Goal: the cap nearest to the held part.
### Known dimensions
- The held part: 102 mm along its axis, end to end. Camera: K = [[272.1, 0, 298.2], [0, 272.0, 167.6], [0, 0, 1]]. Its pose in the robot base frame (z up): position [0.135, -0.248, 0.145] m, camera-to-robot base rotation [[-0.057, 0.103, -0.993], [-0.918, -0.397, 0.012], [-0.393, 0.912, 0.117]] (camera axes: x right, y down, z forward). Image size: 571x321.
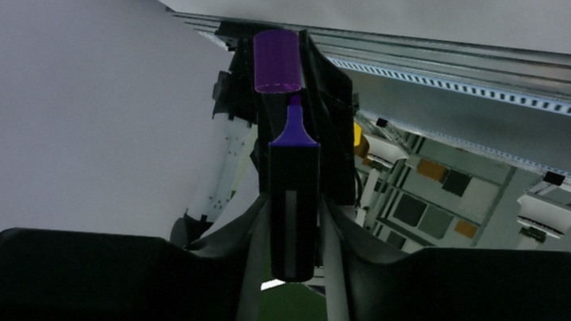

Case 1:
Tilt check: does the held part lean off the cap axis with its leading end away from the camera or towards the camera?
Towards

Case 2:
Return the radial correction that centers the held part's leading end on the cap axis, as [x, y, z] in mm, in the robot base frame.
[-11.9, 9.0, 5.8]

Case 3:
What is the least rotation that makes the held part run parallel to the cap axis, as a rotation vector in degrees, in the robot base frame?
[3, 4, 2]

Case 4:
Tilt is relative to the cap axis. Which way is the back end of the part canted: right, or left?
It's canted left.

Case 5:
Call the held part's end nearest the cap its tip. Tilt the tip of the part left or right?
Left

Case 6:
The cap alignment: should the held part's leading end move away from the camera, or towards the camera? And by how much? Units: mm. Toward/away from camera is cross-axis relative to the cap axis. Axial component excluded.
13 mm away

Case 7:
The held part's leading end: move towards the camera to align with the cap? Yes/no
No

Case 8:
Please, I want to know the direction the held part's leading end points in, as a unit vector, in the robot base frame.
[-0.03, 0.38, -0.92]

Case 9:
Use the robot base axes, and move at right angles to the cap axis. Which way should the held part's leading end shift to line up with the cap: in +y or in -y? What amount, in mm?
9 mm +y
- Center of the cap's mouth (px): x=278, y=88
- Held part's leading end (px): x=295, y=94
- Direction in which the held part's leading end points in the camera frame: [0.02, -1.00, -0.07]
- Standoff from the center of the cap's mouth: 7 mm
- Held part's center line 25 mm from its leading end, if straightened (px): x=297, y=140
